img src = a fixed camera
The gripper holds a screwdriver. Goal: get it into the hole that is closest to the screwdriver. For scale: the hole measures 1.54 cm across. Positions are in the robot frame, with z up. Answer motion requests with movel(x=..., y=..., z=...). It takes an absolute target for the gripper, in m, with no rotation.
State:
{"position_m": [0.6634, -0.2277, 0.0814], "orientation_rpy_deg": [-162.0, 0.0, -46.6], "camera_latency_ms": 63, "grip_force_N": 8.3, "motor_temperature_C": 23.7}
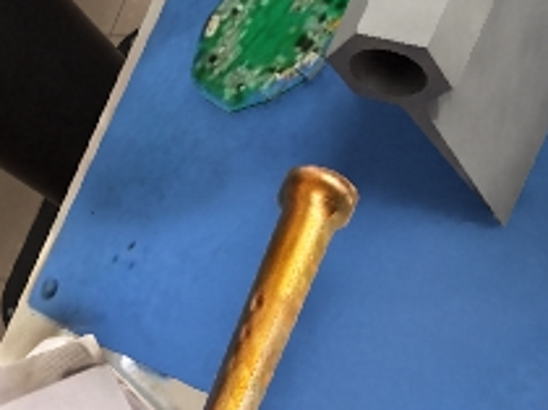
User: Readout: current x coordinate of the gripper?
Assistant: 0.6634
